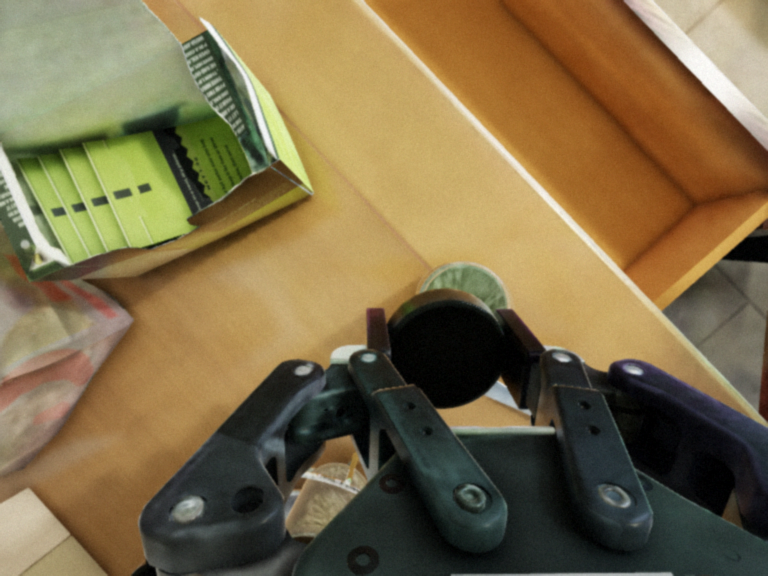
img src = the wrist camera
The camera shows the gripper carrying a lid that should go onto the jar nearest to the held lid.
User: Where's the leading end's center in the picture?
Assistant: (440, 342)

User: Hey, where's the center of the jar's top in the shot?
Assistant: (464, 308)

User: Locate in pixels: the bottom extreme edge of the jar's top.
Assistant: (463, 349)

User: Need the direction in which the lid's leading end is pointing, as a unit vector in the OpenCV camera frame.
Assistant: [-0.04, -0.36, 0.93]

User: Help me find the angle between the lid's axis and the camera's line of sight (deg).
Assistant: 30

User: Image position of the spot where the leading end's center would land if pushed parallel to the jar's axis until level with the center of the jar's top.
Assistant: (436, 331)

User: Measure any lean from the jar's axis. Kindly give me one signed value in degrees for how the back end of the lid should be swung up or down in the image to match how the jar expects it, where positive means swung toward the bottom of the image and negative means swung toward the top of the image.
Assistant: -19°

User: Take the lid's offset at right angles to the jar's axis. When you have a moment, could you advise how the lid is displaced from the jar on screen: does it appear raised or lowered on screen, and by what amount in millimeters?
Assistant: Lowered, 10.7 mm

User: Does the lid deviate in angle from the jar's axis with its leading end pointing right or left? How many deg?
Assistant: 6° left

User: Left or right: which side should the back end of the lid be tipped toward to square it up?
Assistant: Left
